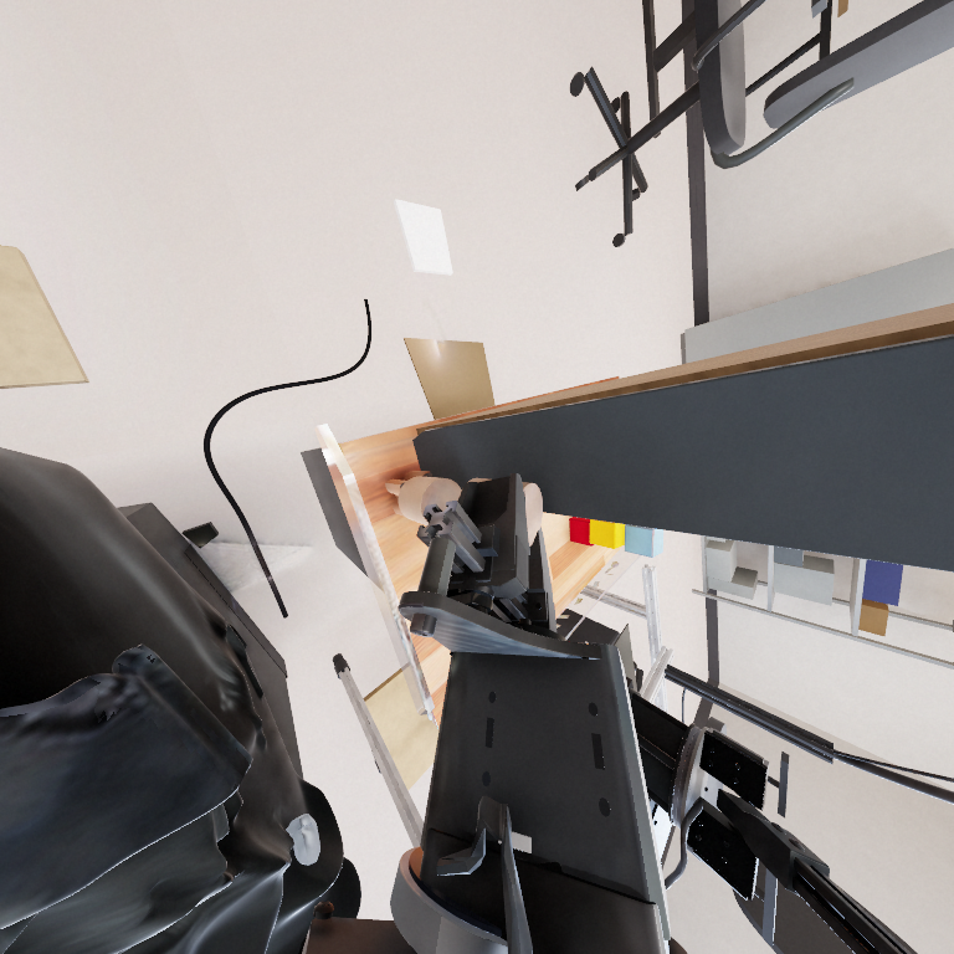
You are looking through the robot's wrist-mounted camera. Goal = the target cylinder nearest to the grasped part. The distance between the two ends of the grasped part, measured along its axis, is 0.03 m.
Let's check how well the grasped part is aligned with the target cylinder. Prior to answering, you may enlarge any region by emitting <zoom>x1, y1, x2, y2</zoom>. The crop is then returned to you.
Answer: <zoom>390, 450, 570, 630</zoom>
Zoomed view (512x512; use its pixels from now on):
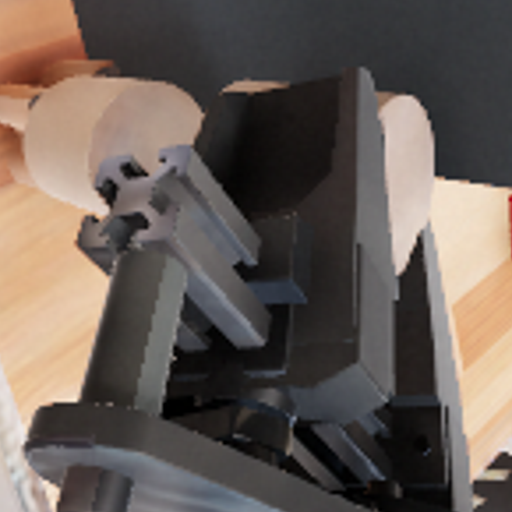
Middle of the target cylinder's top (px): (152, 153)
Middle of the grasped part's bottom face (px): (240, 161)
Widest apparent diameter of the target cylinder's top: 147 px
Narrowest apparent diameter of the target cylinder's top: 121 px
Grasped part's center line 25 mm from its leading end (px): (369, 182)
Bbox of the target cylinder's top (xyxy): [87, 80, 211, 226]
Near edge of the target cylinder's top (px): (89, 141)
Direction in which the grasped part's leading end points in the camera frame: [-0.81, -0.07, 0.58]
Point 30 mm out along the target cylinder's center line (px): (247, 173)
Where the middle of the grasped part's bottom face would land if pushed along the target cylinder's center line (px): (155, 145)
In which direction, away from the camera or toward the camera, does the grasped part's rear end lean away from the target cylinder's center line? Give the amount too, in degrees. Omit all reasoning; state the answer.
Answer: Away, 15°
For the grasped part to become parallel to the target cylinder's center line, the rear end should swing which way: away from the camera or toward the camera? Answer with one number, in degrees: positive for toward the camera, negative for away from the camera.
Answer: +15
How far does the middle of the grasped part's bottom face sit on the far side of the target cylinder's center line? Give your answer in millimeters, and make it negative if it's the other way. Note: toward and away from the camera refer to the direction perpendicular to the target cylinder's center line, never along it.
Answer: +0.2
